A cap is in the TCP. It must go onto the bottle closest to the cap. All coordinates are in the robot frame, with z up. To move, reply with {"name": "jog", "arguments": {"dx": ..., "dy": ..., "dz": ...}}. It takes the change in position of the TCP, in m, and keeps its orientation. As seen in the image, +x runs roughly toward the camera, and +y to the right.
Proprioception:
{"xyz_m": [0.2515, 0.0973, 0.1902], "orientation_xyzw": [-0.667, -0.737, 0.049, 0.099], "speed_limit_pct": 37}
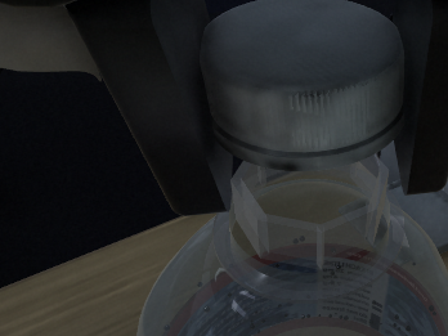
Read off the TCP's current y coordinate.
0.0973
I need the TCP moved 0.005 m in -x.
{"name": "jog", "arguments": {"dx": -0.0050, "dy": 0.0000, "dz": 0.0000}}
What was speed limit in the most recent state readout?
37%
